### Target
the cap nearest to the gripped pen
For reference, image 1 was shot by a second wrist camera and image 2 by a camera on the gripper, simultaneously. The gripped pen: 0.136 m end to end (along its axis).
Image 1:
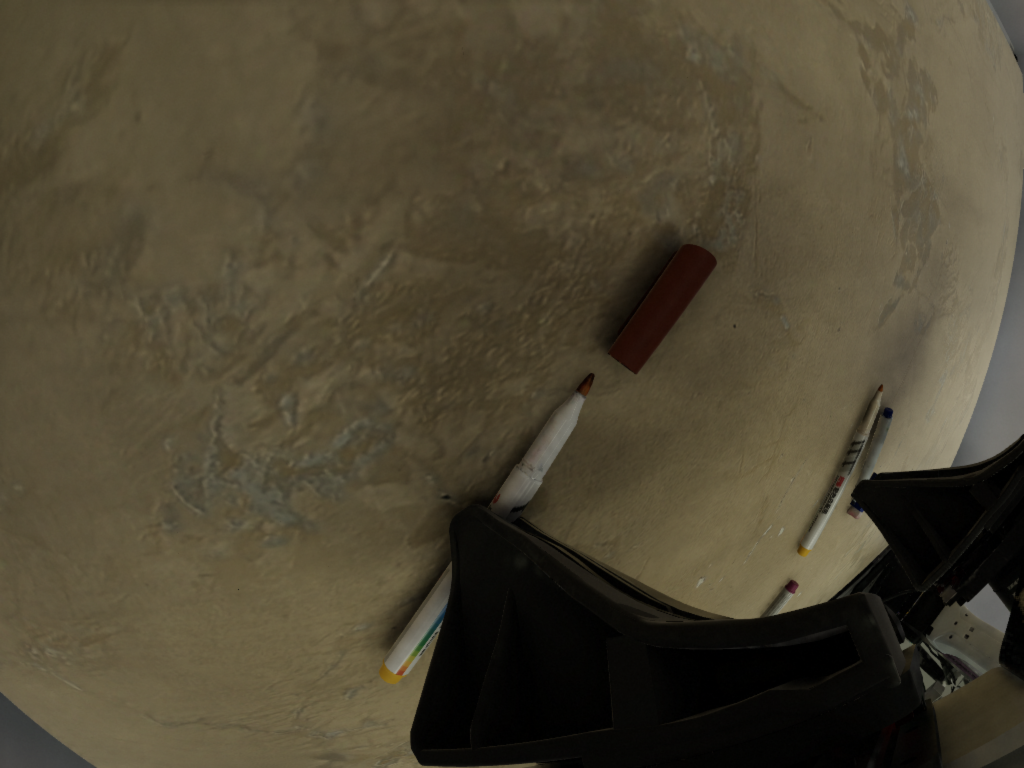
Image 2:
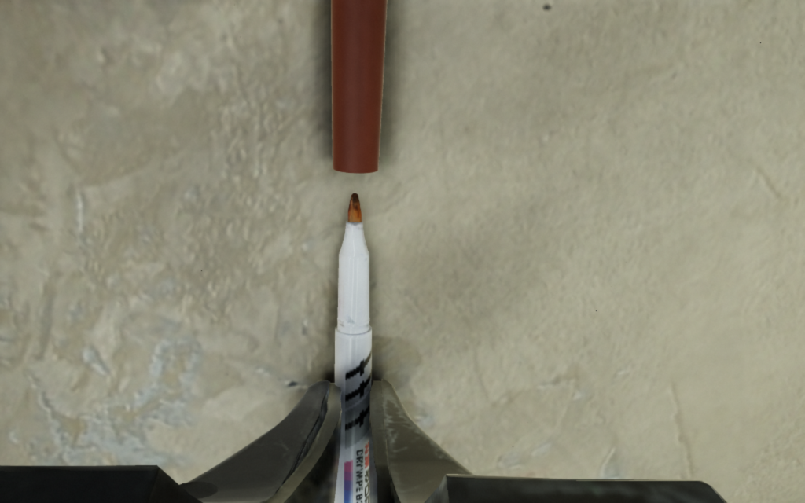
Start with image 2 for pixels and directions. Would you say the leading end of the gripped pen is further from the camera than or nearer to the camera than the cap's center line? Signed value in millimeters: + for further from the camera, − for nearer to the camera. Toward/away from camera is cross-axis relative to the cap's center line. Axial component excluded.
7
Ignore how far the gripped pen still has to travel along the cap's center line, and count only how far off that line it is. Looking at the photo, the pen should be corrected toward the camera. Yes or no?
Yes
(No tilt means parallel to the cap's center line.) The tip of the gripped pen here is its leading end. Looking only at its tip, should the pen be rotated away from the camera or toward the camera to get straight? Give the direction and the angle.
Toward the camera, 6.3°
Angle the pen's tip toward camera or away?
toward
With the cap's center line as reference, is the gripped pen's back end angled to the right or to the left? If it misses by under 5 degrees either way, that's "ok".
ok
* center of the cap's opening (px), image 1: (621, 363)
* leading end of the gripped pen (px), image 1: (593, 373)
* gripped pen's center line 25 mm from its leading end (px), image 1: (549, 442)
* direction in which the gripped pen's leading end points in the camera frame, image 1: [0.53, -0.85, -0.07]
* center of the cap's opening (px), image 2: (355, 169)
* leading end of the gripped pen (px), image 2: (354, 193)
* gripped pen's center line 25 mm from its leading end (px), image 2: (353, 287)
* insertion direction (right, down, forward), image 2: [0.05, -0.94, -0.33]
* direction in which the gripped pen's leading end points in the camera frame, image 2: [0.03, -0.97, -0.22]
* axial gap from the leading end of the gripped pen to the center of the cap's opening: 7 mm
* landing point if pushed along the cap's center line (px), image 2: (355, 163)
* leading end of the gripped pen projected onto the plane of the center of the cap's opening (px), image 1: (607, 353)
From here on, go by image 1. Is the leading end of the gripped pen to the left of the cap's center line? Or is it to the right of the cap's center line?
left
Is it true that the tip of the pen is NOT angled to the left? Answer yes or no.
no
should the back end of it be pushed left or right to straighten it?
left
